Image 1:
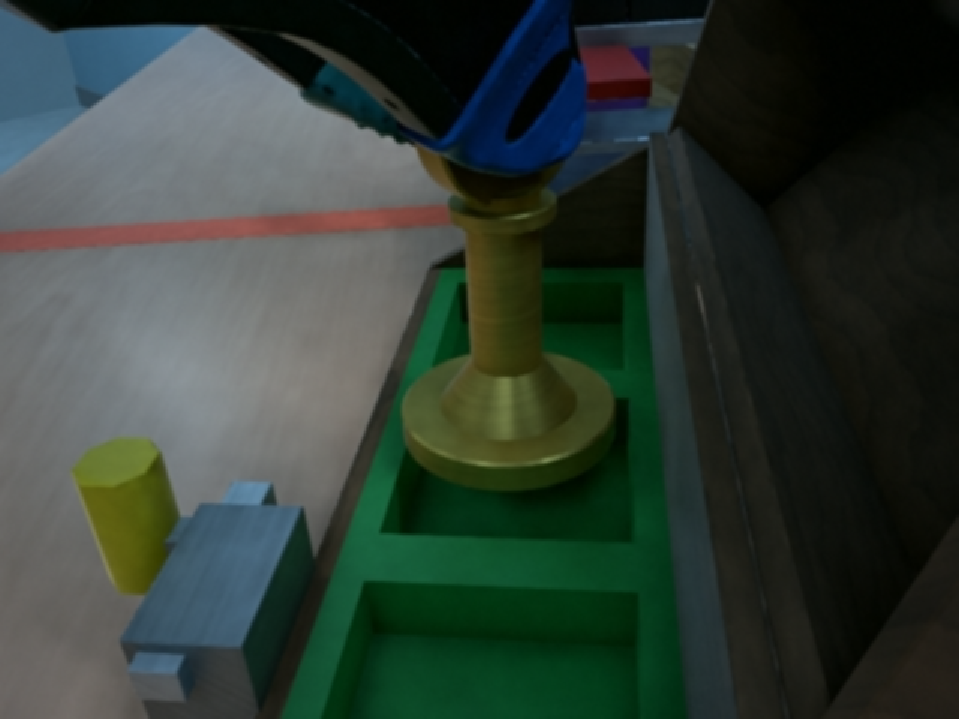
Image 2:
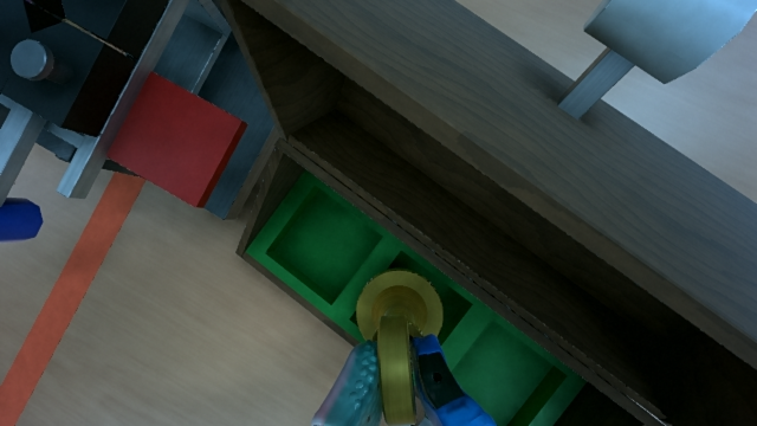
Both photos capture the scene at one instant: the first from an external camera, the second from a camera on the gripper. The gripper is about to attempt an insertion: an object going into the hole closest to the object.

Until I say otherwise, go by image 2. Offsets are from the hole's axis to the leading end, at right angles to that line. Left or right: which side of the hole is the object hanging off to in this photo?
left
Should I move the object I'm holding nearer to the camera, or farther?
I should move it farther.
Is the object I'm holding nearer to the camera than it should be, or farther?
It's nearer than it should be.
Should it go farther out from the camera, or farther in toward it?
Farther out from the camera, 2.1 mm.
